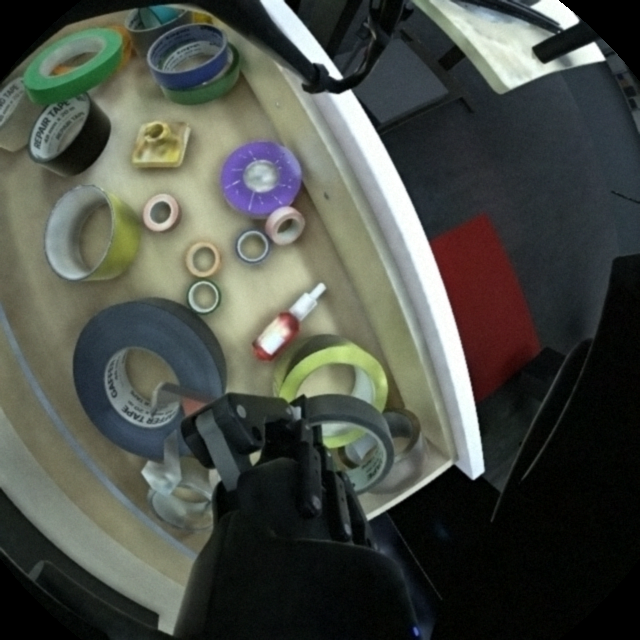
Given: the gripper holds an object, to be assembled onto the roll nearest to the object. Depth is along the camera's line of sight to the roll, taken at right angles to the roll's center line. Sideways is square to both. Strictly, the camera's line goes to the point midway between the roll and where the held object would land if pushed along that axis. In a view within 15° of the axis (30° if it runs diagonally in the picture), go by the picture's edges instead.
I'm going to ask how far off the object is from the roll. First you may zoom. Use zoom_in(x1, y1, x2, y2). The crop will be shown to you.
zoom_in(190, 290, 470, 570)
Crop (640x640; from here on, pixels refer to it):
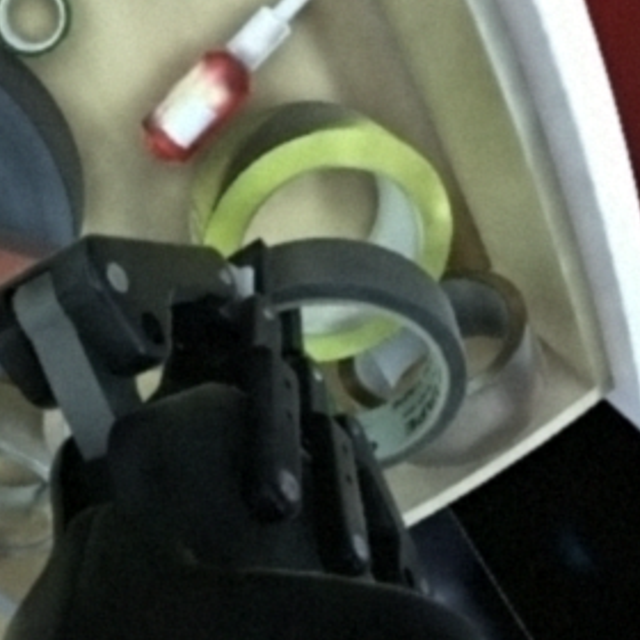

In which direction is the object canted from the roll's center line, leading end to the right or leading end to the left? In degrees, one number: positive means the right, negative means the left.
16

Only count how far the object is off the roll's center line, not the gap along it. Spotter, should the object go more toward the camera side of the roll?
Yes

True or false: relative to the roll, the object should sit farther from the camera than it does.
False
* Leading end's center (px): [324, 347]
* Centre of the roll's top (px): [333, 255]
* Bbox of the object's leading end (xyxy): [194, 236, 455, 432]
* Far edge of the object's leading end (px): [372, 425]
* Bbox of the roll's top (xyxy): [199, 128, 453, 362]
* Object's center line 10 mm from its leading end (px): [324, 366]
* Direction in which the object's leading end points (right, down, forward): [0.04, -0.26, 0.96]
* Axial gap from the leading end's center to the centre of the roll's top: 44 mm
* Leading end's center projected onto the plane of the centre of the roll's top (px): [296, 289]
